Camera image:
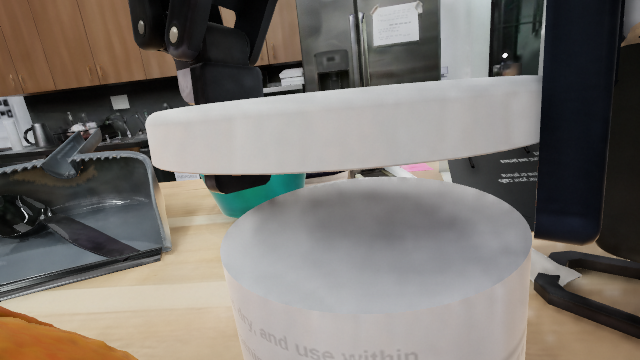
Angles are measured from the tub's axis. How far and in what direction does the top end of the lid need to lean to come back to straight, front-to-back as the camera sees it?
3° toward the camera
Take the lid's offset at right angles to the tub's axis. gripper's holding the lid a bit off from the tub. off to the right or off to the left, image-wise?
to the left
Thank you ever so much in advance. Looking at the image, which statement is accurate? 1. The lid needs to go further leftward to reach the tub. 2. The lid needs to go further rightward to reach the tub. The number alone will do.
2
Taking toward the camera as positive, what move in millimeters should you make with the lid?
-4.4 mm
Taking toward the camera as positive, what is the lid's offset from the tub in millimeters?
4.4 mm
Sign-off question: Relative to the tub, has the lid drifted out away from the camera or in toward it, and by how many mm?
In toward the camera, 4.4 mm
